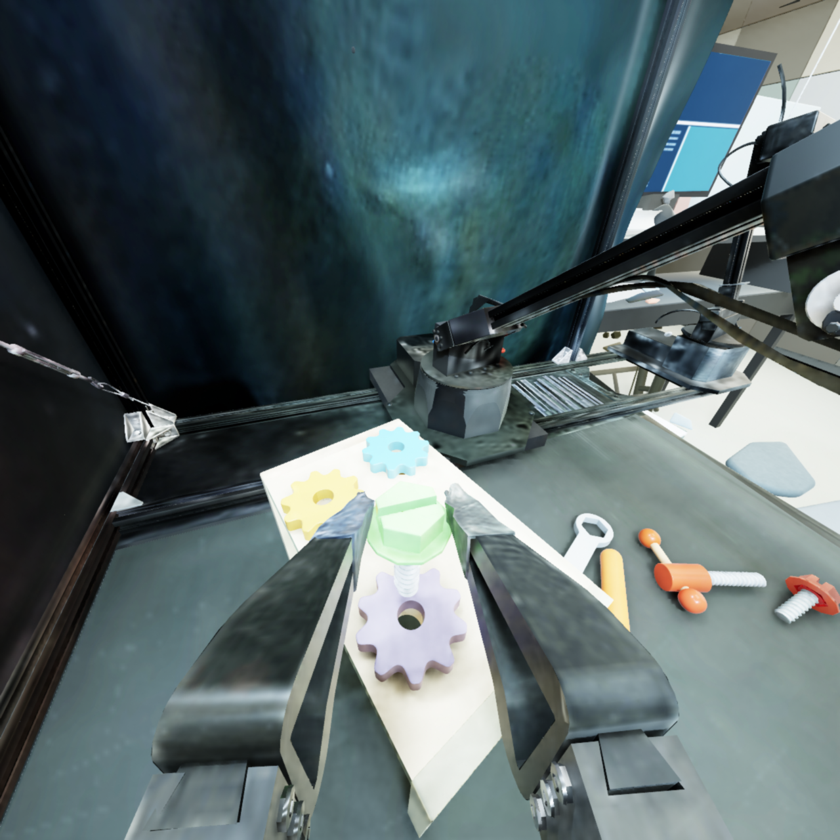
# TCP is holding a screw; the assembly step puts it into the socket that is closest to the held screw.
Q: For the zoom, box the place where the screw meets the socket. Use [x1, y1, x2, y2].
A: [330, 510, 470, 650]
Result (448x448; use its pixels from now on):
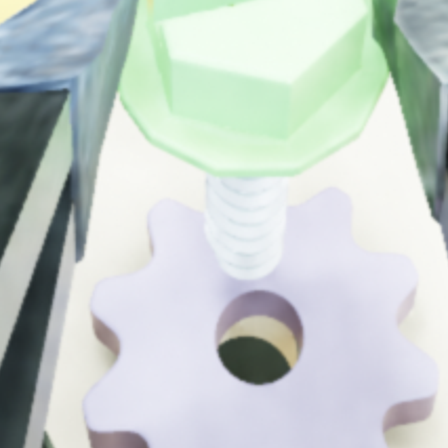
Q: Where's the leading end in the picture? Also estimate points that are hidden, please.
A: (247, 244)
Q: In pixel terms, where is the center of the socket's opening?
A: (259, 335)
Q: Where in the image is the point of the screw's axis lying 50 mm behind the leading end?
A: (257, 38)
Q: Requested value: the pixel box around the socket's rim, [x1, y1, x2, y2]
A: [215, 289, 303, 384]
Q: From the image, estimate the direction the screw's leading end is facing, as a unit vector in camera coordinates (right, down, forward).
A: [-0.05, 0.81, 0.58]
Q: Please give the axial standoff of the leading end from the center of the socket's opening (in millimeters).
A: 9.1 mm
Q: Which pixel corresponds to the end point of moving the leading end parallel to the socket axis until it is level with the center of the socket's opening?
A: (247, 274)
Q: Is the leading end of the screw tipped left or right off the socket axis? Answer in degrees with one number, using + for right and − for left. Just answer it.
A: -1
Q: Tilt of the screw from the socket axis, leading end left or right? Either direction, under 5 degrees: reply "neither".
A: neither
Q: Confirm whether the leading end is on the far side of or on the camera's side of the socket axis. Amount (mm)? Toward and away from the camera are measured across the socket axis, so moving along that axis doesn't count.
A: Far side, 9.0 mm
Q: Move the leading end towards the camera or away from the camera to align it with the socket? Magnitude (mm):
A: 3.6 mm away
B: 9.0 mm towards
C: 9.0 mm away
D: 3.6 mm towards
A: B
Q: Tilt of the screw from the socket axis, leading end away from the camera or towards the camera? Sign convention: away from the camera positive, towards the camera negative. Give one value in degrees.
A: 0
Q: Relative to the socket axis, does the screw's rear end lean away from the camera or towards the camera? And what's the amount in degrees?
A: 0 degrees
